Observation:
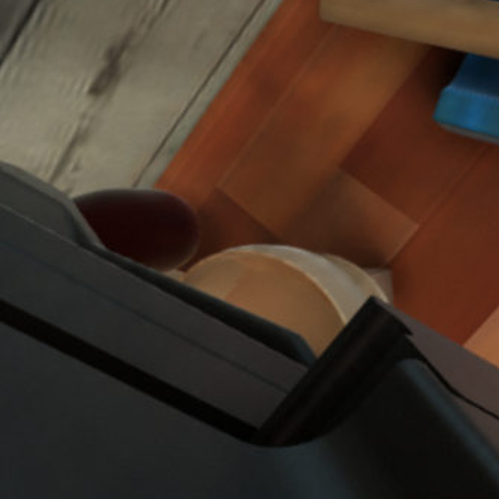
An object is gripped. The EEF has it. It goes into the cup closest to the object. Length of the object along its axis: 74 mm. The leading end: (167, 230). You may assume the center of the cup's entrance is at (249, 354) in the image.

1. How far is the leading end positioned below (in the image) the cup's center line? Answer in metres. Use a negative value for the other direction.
-0.030
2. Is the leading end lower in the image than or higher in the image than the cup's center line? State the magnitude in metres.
0.030 m higher
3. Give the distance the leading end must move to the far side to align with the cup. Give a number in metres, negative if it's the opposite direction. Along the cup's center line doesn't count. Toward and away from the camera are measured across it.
-0.006
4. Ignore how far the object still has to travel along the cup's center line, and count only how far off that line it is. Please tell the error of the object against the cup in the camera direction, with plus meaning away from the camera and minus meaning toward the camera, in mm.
+6 mm
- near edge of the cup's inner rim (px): (348, 339)
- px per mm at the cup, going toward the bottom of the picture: 4.7
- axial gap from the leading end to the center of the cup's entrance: 0.014 m
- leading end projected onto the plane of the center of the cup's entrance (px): (192, 229)
